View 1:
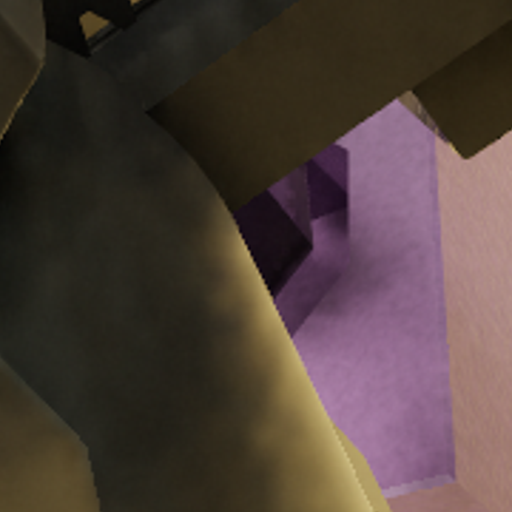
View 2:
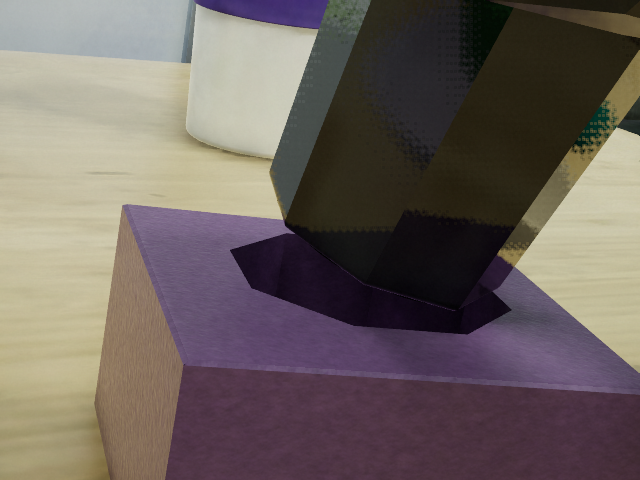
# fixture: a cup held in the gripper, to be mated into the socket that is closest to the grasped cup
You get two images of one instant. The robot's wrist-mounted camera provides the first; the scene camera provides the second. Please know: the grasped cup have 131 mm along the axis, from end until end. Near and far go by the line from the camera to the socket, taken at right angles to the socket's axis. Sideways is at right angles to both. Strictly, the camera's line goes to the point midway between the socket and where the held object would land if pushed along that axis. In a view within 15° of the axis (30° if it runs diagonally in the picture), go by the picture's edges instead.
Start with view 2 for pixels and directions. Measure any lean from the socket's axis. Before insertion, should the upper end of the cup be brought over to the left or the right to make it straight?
left

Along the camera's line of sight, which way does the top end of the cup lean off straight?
Toward the camera

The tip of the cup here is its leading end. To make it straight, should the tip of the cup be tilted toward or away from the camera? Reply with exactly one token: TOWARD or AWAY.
TOWARD

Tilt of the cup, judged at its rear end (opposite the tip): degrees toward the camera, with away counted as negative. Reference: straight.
9°
